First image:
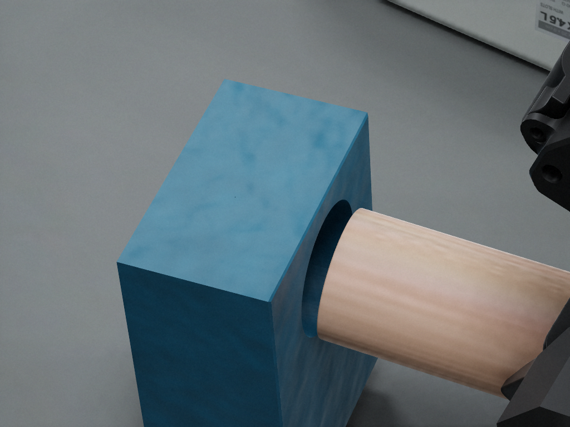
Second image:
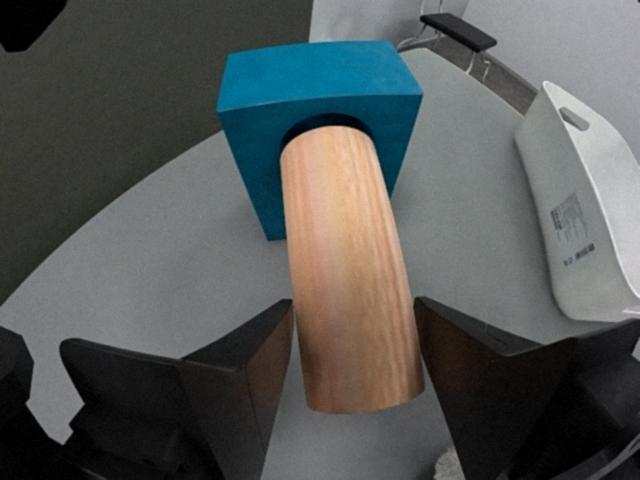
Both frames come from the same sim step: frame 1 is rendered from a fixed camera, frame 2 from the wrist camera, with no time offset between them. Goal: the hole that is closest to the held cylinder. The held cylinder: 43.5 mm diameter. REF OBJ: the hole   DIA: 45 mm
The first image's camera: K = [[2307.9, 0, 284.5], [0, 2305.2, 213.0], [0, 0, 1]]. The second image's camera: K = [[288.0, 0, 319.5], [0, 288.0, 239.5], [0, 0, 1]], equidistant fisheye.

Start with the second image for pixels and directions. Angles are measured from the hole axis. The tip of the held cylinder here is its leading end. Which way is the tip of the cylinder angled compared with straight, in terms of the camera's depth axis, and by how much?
Toward the camera, 5°
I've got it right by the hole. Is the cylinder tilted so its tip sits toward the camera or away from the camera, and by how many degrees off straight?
Tip toward the camera, 5°
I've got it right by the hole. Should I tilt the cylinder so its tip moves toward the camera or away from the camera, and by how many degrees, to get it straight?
Tip away from the camera, 5°
